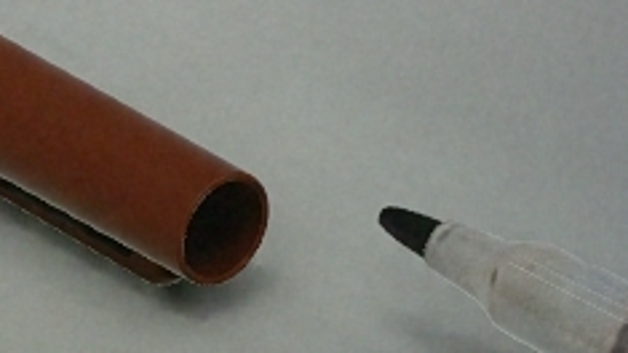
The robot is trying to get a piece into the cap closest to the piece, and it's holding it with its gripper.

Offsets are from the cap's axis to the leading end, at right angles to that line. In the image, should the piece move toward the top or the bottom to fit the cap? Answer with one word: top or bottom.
bottom

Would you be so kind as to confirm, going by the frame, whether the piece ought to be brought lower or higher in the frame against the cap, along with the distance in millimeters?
Lower, 8 mm

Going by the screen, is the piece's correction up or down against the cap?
The correction is down on the screen.

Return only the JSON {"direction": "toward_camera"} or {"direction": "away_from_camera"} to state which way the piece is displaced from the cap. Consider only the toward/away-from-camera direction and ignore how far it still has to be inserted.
{"direction": "away_from_camera"}
